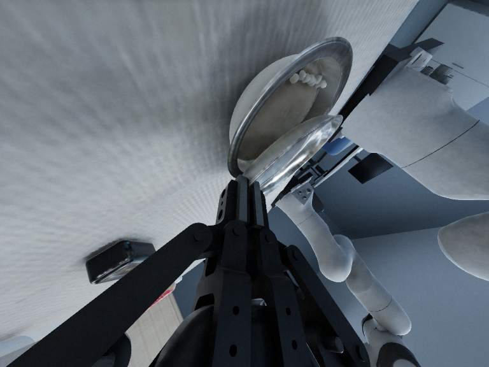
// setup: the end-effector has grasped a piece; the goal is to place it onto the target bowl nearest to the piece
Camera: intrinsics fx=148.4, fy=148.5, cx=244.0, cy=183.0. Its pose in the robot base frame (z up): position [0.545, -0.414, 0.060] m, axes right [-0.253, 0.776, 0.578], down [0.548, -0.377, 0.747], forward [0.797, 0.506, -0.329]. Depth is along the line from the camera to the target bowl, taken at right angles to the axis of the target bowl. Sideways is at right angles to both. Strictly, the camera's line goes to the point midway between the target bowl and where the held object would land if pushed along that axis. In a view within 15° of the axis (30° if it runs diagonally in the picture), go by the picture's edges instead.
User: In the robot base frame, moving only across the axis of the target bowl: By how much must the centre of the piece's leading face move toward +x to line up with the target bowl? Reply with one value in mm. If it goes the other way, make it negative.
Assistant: -33

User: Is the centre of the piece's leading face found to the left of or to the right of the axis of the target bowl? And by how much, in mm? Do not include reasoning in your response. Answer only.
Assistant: 32 mm left

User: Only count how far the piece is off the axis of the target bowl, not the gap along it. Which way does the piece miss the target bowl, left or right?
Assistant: left

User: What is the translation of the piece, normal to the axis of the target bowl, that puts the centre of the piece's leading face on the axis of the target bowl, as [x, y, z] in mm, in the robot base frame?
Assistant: [-33.1, 9.1, 0.0]

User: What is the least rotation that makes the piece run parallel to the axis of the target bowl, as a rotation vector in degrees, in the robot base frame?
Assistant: [3, -3, 0]

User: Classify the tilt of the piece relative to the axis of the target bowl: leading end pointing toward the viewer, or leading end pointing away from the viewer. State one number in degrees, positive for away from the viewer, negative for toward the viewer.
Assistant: -5

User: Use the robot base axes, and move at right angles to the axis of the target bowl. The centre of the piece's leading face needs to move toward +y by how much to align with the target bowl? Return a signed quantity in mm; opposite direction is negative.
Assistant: 9

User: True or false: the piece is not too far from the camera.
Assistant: False

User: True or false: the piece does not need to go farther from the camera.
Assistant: True
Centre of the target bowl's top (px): x=288, y=132
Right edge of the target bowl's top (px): x=352, y=67
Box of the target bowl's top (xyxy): [228, 38, 353, 180]
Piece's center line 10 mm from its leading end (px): x=279, y=170
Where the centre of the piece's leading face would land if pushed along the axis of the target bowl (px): x=268, y=158
